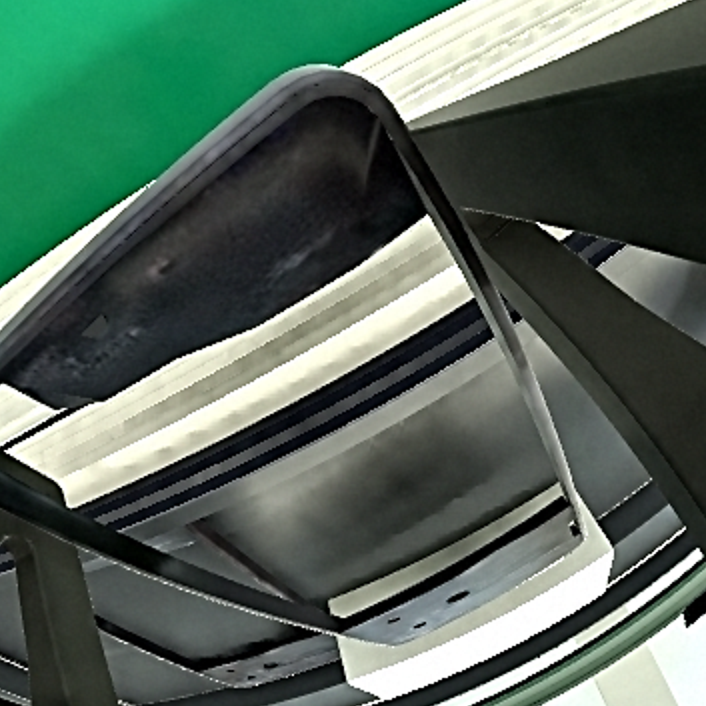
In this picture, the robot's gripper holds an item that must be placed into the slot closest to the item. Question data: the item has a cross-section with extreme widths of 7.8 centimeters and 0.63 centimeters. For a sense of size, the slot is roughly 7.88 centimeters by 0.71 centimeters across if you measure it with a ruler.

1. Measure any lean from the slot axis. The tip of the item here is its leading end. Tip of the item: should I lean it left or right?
Left.
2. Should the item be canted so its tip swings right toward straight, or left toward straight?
Left
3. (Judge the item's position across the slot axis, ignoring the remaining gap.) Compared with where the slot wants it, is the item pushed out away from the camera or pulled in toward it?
Pulled in
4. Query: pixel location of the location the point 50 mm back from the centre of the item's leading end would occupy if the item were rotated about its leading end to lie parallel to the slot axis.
(467, 542)
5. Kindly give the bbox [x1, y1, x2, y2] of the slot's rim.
[386, 539, 572, 645]
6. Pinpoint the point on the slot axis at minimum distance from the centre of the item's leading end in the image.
(472, 579)
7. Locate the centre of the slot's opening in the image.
(480, 596)
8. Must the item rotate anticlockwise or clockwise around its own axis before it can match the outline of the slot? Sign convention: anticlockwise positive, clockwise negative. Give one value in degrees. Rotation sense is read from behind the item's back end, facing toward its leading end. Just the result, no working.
1
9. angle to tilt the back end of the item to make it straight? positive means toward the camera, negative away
-4°
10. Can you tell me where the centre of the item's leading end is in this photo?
(488, 594)
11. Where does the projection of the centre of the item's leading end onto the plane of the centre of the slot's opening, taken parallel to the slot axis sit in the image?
(495, 609)
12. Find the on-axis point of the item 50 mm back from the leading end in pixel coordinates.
(446, 567)
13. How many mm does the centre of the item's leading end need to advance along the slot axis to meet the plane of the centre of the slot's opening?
Can't tell exactly from this far: about 10 to 33 mm. A closer look would settle it.
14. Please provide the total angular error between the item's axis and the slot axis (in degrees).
10 degrees
